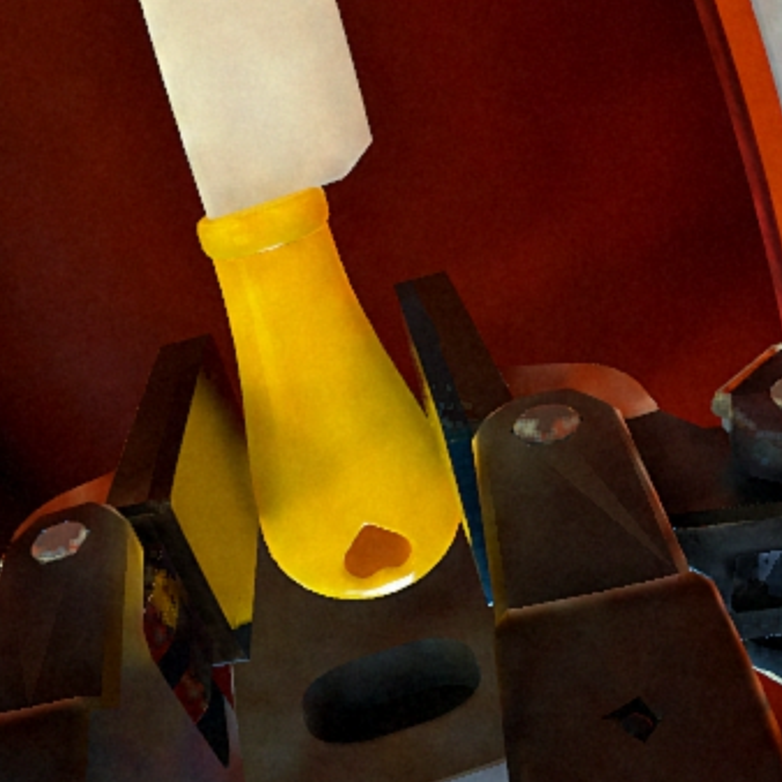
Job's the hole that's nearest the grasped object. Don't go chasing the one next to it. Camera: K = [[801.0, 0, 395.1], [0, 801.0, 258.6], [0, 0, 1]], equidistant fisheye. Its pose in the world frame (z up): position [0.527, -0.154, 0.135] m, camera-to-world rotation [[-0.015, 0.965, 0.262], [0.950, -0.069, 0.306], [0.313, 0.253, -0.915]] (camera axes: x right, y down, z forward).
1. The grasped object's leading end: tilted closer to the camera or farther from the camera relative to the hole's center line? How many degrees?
Closer, 1.9°

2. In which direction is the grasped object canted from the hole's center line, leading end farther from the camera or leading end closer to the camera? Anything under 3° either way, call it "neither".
neither

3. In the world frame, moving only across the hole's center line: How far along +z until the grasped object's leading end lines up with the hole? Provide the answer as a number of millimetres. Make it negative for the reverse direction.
+4.2

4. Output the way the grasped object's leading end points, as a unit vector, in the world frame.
[0.96, 0.26, 0.03]

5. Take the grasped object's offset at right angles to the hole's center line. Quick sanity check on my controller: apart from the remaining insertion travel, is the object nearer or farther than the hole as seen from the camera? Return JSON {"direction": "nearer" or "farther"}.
{"direction": "farther"}

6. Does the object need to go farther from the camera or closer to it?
Closer to the camera, by 4.6 mm.

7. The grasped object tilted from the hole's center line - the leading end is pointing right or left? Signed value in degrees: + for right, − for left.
+0.1

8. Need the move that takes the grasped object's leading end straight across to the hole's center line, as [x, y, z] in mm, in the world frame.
[1.4, -5.2, 4.2]

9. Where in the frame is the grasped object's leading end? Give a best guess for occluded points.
(385, 578)

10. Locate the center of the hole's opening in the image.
(389, 689)

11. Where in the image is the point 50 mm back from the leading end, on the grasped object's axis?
(276, 249)

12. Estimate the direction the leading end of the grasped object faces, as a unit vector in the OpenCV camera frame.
[0.25, 0.92, 0.30]

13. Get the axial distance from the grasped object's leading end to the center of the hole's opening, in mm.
17.7 mm

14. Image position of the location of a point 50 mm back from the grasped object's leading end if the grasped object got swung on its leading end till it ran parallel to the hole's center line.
(278, 252)

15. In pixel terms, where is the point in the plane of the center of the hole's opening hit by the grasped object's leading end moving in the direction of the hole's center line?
(413, 657)

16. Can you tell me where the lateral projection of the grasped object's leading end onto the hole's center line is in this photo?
(358, 611)
